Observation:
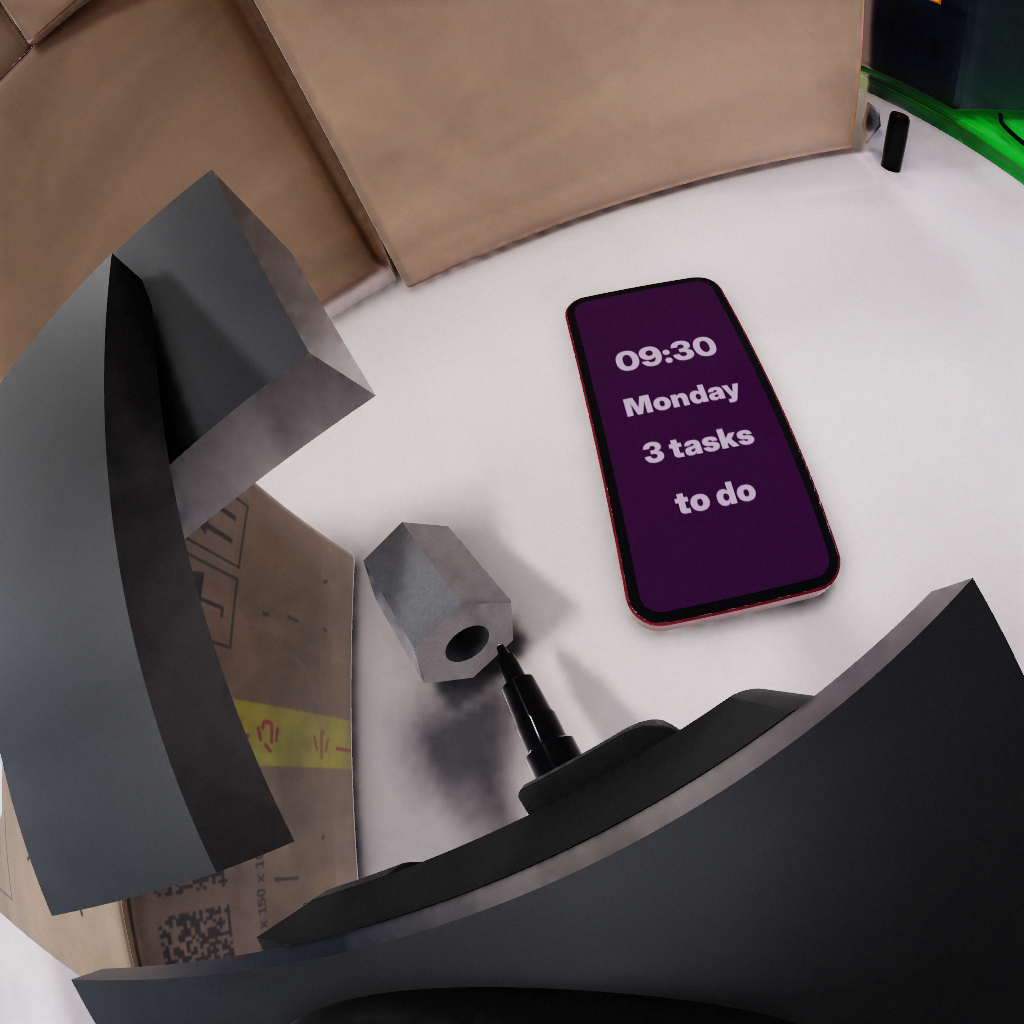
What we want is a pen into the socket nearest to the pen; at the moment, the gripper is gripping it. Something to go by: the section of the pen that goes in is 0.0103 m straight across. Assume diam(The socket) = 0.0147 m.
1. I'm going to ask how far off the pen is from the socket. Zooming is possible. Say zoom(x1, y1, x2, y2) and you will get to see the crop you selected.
zoom(410, 580, 580, 750)
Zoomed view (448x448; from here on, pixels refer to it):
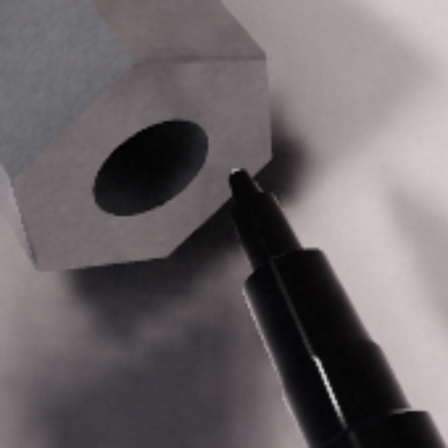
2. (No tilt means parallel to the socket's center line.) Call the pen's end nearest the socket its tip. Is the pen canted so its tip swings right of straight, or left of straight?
Right
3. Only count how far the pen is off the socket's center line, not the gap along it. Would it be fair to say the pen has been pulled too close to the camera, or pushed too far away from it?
pushed
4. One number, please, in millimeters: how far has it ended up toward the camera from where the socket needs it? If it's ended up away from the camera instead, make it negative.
-6 mm
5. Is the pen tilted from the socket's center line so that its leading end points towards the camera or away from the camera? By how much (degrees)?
Towards, 2°
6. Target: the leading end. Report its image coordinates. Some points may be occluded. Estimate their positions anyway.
(234, 168)
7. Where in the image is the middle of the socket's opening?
(151, 169)
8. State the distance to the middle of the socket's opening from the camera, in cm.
15.4 cm
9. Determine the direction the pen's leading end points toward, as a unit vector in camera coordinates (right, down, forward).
[-0.38, -0.63, 0.68]
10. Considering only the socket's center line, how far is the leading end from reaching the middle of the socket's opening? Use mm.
3 mm
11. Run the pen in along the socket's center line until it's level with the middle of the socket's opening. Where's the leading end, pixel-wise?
(221, 152)
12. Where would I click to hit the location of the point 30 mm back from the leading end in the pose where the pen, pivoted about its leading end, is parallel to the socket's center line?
(385, 357)
